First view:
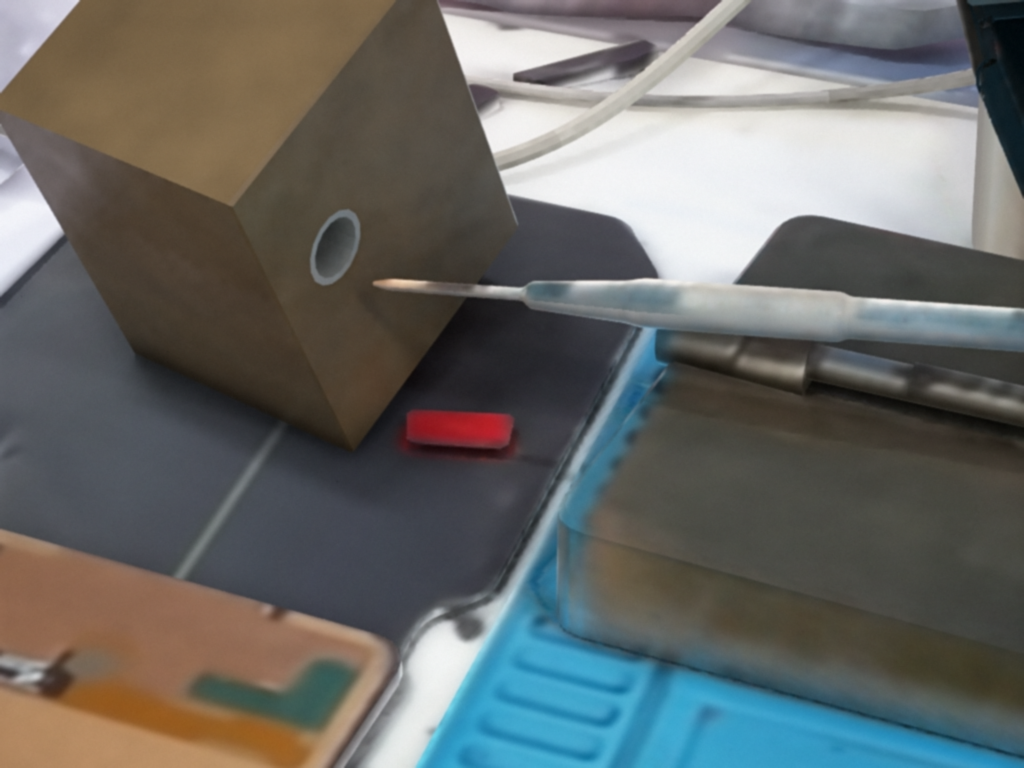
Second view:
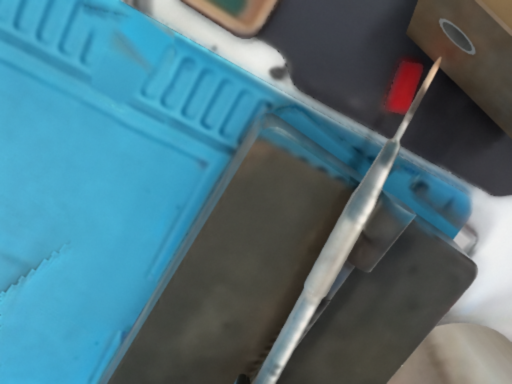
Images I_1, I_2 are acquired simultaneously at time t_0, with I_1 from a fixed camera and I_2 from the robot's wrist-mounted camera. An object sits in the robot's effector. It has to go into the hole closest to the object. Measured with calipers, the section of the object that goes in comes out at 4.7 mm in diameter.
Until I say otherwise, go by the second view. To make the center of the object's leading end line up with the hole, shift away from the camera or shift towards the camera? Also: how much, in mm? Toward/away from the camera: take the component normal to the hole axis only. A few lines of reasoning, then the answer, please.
The second view: leading end at [441, 56], hole at [456, 36]
The first view: leading end at [373, 283], hole at [335, 247]
Let g be the gap along the axis, d the offset away from the second view's camera, and s the offset downward in the second view
s ≈ 0.9 mm
In the second view it looks 5.8 mm out along the axis: 0.97 g + 0.25 d = 5.8
In the first view it looks 2.8 mm across the axis (down is positive): 0.47 d - 0.88 s = 2.8
Solving: g = 4.0 mm, d = 7.6 mm
Answer: towards, 7.6 mm
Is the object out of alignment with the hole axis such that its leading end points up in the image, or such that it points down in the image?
up
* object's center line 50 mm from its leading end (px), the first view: [698, 306]
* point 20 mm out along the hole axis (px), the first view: [444, 293]
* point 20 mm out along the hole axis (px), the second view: [393, 97]
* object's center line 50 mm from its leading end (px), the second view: [349, 226]
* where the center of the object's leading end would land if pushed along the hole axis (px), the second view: [453, 45]
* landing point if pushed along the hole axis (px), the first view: [352, 274]
